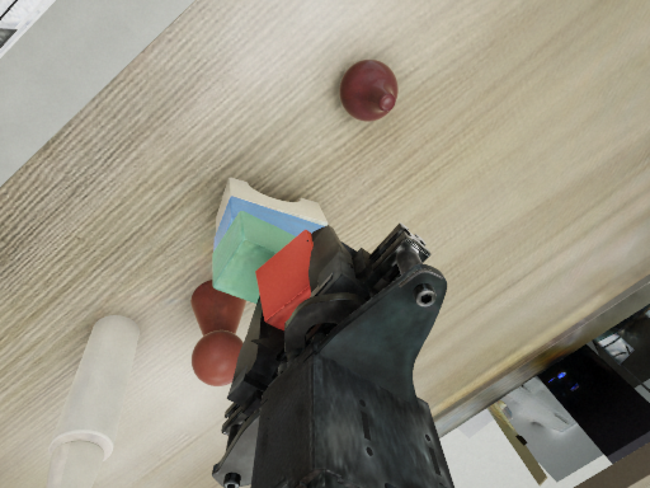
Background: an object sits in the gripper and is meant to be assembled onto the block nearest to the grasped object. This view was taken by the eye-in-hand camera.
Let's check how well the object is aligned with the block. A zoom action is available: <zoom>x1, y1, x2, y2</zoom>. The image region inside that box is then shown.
<zoom>150, 50, 470, 370</zoom>
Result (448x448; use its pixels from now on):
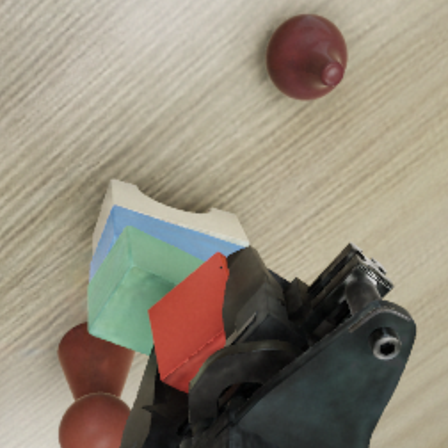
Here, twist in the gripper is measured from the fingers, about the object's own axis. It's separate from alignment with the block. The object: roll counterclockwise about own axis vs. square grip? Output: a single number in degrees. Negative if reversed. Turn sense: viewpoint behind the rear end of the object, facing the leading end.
-9
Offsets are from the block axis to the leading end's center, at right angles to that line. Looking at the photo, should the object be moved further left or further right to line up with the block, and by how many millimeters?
Further left, 11.1 mm
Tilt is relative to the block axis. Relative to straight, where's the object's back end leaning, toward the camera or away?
It's leaning away from the camera.
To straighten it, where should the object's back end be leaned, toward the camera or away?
It should be leaned toward the camera.
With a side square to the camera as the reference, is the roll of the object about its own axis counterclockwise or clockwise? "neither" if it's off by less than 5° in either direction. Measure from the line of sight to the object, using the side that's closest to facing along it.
Counterclockwise
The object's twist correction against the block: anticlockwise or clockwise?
The twist correction is anticlockwise.
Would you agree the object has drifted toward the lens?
Yes
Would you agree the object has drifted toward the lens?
Yes
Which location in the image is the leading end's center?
(213, 301)
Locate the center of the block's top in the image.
(186, 332)
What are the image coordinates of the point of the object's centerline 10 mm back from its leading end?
(220, 322)
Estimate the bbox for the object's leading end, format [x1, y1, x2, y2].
[146, 247, 277, 349]
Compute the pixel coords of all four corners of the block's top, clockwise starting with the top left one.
(131, 263), (278, 330), (232, 389), (86, 334)
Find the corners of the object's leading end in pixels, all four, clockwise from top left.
(146, 310), (214, 247), (277, 294), (213, 349)
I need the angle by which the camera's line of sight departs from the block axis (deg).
37
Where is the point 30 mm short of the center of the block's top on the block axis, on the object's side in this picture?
(200, 393)
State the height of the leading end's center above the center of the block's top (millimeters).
5.2
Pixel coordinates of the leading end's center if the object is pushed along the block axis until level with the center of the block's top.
(210, 293)
